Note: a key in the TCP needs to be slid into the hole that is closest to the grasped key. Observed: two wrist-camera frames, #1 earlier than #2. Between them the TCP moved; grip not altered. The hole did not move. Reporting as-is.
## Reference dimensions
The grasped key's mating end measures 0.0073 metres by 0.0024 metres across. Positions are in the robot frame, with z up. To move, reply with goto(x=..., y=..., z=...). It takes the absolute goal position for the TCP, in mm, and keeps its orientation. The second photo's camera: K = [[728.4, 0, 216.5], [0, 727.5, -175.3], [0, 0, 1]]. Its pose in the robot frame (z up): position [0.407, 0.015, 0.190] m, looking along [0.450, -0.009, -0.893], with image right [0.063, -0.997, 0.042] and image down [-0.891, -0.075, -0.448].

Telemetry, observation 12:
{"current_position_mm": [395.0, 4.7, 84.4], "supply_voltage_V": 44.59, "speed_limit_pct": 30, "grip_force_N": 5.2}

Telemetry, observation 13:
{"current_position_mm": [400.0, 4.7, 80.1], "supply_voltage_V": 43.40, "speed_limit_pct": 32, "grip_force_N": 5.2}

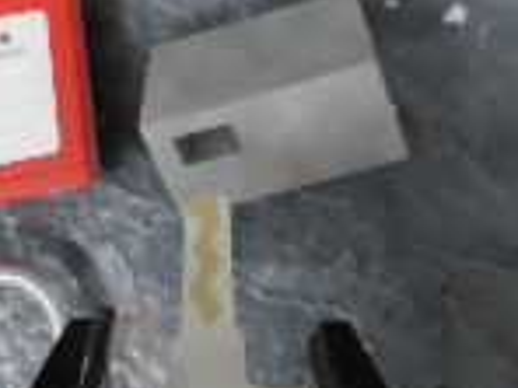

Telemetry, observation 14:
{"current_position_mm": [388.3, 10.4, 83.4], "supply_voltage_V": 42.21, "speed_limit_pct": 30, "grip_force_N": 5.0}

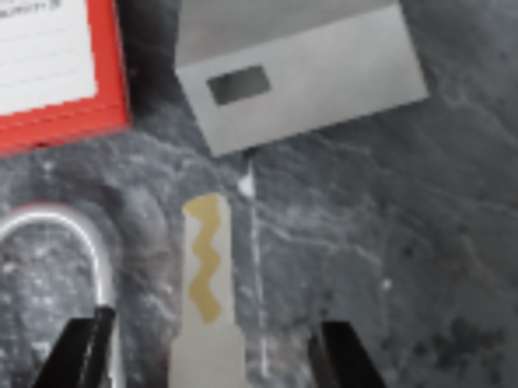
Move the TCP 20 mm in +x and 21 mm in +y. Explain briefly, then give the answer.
Now at [388.3, 10.4, 83.4]
Move by [20.0, 21.0, 0.0]
x: 388.3 + 20.0 = 408.3
y: 10.4 + 21.0 = 31.4
z: 83.4 + 0.0 = 83.4
Answer: goto(x=408.3, y=31.4, z=83.4)
